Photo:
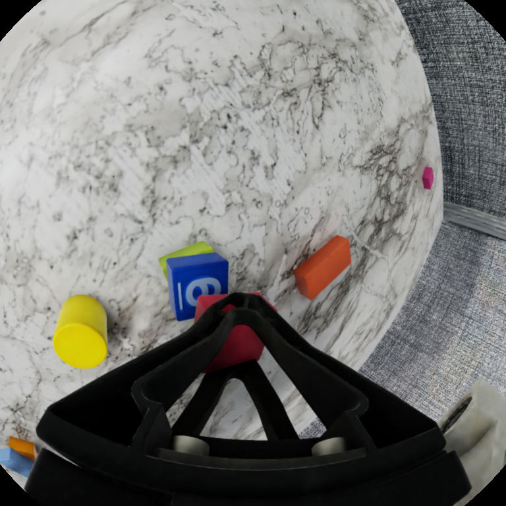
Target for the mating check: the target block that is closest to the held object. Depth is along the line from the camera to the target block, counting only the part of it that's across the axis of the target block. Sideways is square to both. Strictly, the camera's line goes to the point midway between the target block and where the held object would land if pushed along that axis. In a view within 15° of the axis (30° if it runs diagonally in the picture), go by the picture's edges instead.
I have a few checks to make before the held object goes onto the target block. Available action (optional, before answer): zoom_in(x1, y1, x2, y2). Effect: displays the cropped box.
zoom_in(140, 220, 300, 380)
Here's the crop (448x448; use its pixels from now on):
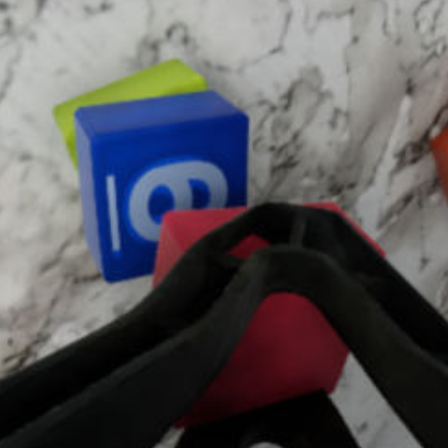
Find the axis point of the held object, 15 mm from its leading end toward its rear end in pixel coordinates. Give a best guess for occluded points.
(278, 346)
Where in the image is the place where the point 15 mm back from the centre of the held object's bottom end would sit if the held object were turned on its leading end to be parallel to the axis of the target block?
(282, 338)
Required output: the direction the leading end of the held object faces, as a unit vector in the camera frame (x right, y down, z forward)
[-0.50, -0.39, 0.77]
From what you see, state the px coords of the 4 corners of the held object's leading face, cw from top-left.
(161, 208), (335, 198), (292, 338), (139, 362)
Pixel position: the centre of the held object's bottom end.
(235, 283)
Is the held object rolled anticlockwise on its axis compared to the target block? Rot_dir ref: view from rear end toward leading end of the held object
No
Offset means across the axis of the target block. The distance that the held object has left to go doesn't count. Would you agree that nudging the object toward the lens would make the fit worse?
No
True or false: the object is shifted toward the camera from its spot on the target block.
False
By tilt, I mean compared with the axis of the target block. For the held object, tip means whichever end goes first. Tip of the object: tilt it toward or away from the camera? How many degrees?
Away, 4°
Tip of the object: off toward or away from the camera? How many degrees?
Toward, 4°
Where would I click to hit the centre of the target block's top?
(176, 202)
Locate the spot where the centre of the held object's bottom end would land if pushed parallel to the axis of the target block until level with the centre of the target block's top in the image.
(188, 224)
